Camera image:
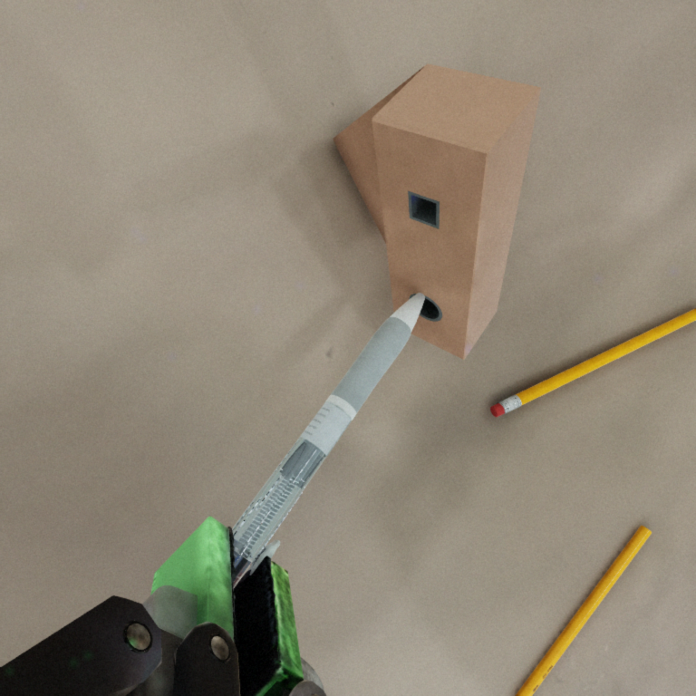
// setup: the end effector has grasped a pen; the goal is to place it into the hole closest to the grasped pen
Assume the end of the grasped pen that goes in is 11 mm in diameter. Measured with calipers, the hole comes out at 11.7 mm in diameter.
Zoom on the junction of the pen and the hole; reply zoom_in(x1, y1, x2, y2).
zoom_in(320, 230, 460, 370)
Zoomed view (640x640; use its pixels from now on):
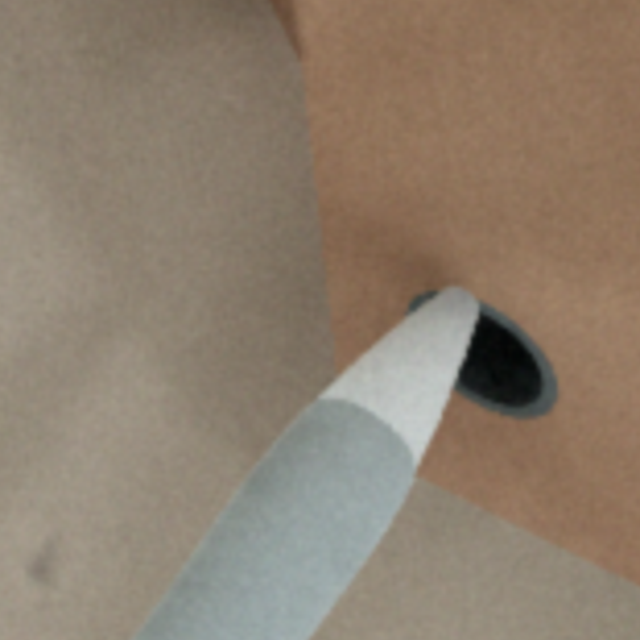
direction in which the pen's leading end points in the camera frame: [0.56, -0.74, 0.37]
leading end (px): [462, 299]
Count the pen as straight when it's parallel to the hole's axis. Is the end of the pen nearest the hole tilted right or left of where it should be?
left
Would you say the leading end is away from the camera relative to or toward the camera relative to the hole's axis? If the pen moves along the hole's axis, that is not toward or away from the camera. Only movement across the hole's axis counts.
toward
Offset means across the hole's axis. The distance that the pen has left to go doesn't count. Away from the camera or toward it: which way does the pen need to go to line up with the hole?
away
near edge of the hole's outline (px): [504, 325]
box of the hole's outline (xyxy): [420, 303, 543, 406]
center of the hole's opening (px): [481, 355]
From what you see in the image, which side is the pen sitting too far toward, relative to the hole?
The left
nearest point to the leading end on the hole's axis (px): [479, 357]
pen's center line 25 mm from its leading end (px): [297, 531]
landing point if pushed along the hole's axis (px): [464, 297]
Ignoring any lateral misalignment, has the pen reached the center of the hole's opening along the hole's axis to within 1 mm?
yes
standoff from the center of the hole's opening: 0 mm
